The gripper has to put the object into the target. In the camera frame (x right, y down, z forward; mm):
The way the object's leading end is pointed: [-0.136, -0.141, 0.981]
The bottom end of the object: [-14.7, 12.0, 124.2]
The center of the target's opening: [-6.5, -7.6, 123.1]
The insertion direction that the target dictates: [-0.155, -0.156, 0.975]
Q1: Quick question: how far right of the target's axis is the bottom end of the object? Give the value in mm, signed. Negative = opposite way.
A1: -8
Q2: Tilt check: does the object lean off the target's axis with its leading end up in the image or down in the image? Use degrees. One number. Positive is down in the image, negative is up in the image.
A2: +1
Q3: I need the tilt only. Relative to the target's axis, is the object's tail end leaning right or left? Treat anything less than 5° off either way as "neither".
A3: neither
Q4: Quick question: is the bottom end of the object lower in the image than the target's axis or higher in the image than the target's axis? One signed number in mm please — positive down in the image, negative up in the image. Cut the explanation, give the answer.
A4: +20
